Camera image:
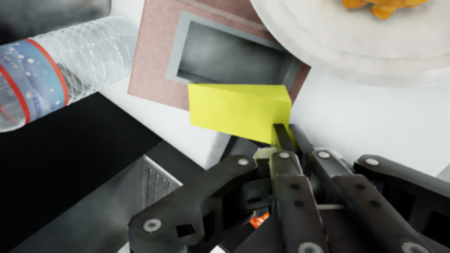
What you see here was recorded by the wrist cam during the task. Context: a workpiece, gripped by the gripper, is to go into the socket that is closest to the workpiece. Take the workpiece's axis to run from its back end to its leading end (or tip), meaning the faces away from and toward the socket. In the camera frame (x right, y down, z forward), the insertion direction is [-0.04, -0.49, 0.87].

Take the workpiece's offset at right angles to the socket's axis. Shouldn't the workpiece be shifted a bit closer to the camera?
Yes
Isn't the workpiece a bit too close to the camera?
No
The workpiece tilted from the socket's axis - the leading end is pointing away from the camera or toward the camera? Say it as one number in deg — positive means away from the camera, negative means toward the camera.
1
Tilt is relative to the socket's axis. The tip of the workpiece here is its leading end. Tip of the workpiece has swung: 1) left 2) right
2
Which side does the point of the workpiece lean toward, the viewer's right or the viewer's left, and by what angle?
The viewer's right, 3°
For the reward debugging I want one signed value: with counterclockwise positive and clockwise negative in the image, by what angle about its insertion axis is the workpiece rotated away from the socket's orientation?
18°
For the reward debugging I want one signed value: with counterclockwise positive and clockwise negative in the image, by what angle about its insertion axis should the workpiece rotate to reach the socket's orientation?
-18°
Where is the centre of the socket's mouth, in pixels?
(234, 66)
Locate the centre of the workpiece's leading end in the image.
(235, 105)
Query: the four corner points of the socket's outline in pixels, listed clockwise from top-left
(191, 19), (294, 55), (272, 105), (175, 76)
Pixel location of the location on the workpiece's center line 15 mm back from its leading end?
(236, 116)
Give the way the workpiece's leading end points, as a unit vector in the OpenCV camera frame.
[0.02, -0.48, 0.87]
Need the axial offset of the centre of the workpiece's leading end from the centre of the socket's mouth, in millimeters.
6
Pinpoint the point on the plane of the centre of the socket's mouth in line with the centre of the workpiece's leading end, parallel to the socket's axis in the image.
(235, 102)
